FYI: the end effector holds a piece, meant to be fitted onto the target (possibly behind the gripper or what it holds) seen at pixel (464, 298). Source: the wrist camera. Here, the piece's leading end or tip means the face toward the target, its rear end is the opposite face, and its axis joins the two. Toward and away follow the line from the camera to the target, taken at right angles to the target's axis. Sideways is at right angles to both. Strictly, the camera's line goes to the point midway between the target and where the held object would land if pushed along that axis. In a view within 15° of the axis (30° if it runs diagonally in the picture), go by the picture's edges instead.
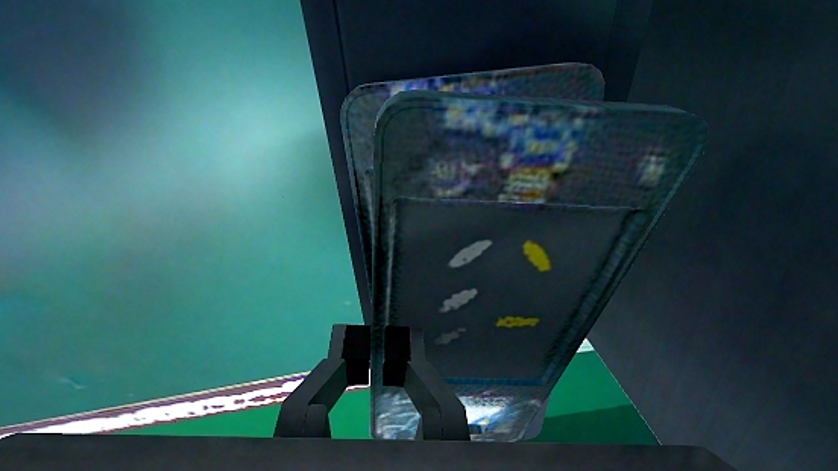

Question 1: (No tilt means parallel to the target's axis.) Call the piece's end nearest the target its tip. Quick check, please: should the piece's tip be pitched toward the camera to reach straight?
No

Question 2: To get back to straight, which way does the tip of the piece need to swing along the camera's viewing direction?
Away from the camera

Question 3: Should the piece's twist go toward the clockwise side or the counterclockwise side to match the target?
counterclockwise

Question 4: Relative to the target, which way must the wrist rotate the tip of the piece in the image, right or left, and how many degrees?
Left, 2 degrees

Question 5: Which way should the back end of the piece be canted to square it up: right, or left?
It should be canted right.

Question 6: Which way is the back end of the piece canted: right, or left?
It's canted left.

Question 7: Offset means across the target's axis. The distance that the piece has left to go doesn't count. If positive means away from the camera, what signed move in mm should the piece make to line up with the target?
-4.0 mm
